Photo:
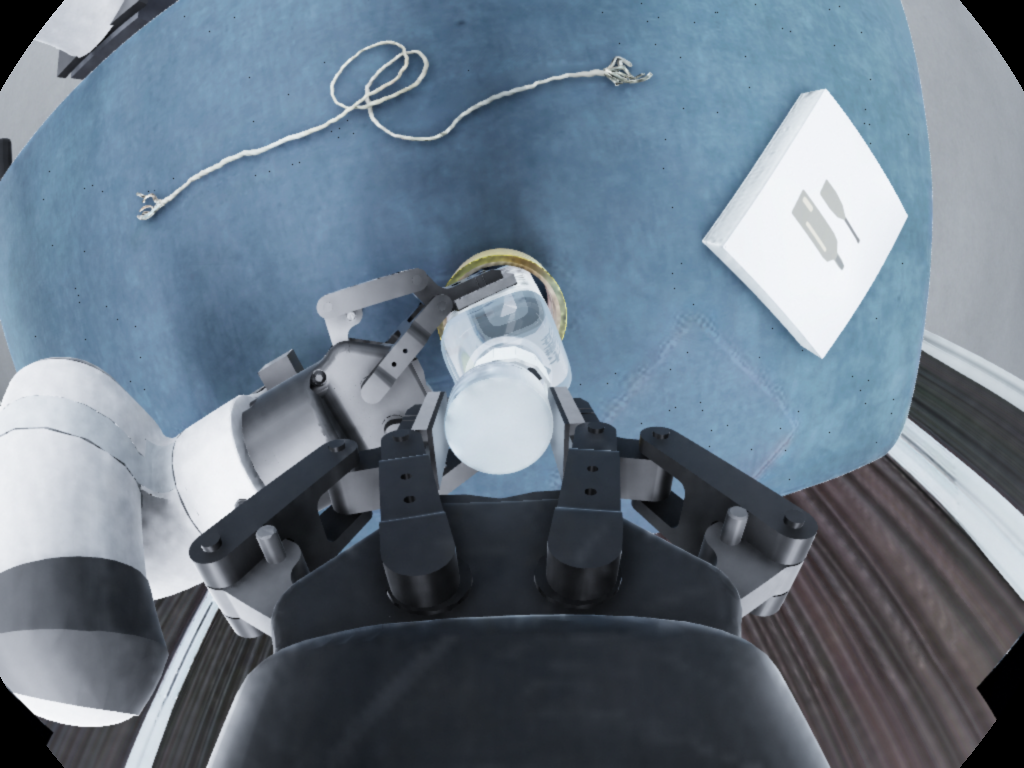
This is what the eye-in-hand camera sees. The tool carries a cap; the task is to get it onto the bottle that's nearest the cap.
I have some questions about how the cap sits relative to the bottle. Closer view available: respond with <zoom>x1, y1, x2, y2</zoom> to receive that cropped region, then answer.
<zoom>410, 330, 590, 510</zoom>
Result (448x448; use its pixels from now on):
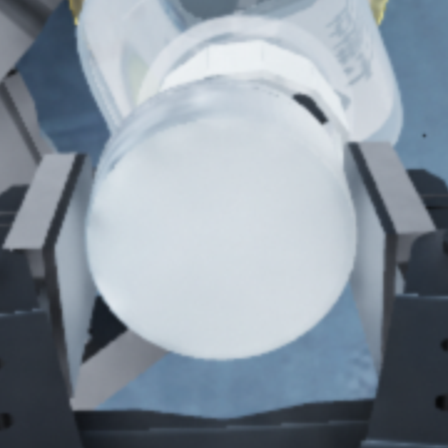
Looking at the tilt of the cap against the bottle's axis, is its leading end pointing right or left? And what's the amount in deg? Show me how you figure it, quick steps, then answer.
Leading end at (219, 198)
10 mm back along its center line: (220, 224)
If it were straight, that would be at (220, 228)
The difference has a component of 0.3 px right
At about 6.57 px/mm, that's 0.3 / 6.57 = 0.0 mm
Its tail end leans asin(0.0 / 10) = 0° that way
Answer: 0°
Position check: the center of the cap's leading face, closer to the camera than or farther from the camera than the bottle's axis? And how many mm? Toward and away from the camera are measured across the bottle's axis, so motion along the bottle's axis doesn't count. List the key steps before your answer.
Leading end at (219, 198), bottle at (247, 170)
Gap along the axis ≈ 3.1 mm
Pushed straight on, it lands at (219, 189)
Its miss has a component of 18.6 px farther from the camera
Scale that way ≈ 5.49 px/mm
Offset = 18.6 / 5.49 = 3.4 mm
Answer: Farther, 3.4 mm
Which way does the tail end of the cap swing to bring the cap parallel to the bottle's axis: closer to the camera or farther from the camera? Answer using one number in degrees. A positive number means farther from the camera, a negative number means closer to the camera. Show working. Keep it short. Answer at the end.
Leading end at (219, 198)
10 mm back along its center line: (220, 224)
If it were straight, that would be at (220, 228)
The difference has a component of 4.4 px closer to the camera
At about 5.74 px/mm, that's 4.4 / 5.74 = 0.8 mm
Its tail end leans asin(0.8 / 10) = 5° that way, so its leading end points farther from the camera
Answer: 5
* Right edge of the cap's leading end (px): (345, 193)
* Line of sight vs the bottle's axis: 26°
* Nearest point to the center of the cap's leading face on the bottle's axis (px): (248, 178)
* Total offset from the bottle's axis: 5.8 mm
